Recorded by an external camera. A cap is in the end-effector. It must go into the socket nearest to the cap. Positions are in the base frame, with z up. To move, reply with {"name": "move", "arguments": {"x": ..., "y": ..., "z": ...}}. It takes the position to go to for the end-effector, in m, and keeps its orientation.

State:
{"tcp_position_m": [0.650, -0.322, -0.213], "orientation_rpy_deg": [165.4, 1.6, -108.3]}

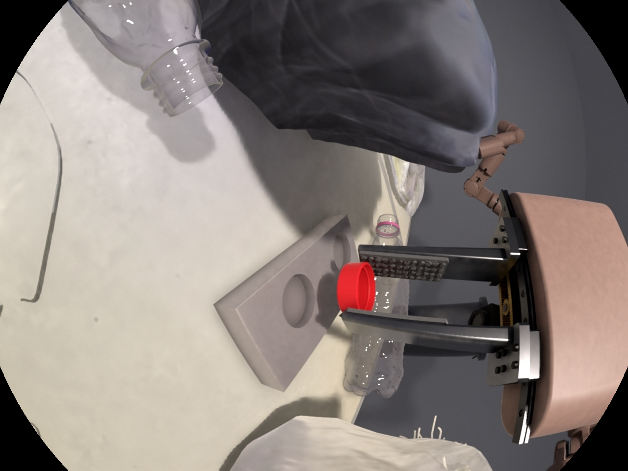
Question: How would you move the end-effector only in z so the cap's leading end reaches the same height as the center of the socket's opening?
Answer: {"name": "move", "arguments": {"x": 0.650, "y": -0.322, "z": -0.236}}

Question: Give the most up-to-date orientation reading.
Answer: [165.4, 1.6, -108.3]

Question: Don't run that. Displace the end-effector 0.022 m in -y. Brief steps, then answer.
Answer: Now at [0.650, -0.322, -0.213]
Move by [0.000, -0.022, 0.000]
x: 0.650 + 0.000 = 0.650
y: -0.322 - 0.022 = -0.344
z: -0.213 + 0.000 = -0.213
So: {"name": "move", "arguments": {"x": 0.650, "y": -0.344, "z": -0.213}}
